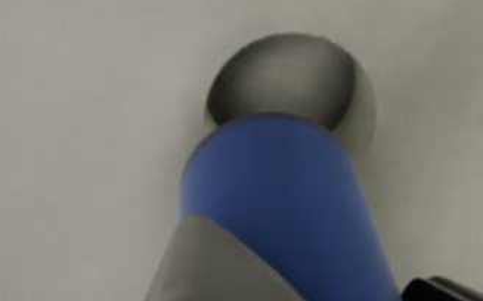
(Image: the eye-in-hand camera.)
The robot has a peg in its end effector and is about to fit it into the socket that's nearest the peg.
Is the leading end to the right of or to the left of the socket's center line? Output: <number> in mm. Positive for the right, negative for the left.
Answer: -4.0
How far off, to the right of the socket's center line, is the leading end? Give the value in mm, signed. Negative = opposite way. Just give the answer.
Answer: -4.0
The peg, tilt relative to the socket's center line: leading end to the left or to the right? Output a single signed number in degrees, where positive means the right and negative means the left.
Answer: 2
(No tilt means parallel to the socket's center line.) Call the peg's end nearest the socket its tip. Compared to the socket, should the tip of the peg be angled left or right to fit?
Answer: Left.
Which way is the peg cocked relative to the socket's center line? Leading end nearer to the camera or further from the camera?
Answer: Nearer
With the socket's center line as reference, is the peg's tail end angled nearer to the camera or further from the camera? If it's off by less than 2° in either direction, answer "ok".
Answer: Further
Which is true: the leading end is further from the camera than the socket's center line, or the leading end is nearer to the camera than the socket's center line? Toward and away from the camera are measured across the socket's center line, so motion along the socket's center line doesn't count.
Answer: Further
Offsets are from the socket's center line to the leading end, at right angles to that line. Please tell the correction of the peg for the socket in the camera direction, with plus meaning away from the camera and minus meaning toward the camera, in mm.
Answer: -2.9 mm
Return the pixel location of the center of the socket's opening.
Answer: (292, 117)
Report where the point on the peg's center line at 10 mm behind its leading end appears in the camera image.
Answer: (278, 244)
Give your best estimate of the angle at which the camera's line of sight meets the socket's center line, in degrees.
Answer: 18°
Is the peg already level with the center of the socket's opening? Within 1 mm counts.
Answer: No
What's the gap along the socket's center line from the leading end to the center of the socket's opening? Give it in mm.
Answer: 10.3 mm
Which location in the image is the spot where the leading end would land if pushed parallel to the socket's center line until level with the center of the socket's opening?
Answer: (260, 155)
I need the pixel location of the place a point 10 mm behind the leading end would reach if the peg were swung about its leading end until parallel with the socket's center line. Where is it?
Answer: (279, 235)
